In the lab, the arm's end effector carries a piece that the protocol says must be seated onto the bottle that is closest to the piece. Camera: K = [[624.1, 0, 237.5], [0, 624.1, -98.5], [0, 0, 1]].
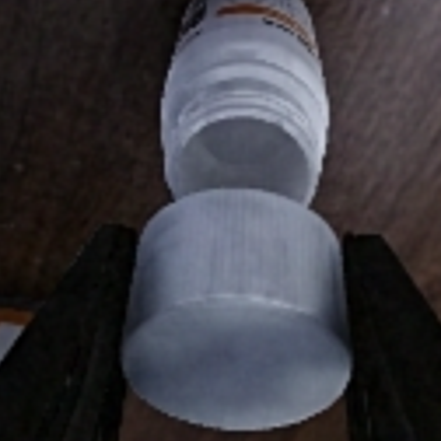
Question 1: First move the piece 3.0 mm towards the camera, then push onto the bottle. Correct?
No. Swing the piece's rear end 12° towards the camera, pivoting on its leading end. Then make that move, and guide it straight on.
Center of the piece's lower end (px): [239, 257]
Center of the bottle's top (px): [242, 176]
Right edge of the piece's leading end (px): [341, 261]
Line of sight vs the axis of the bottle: 38°
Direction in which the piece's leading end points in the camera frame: [0.03, -0.44, 0.90]
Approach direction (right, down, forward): [0.03, -0.24, 0.97]
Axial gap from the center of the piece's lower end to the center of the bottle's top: 13.8 mm
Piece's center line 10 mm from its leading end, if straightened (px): [237, 318]
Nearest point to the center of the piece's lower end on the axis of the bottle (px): [240, 240]
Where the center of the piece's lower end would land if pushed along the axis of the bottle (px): [241, 191]
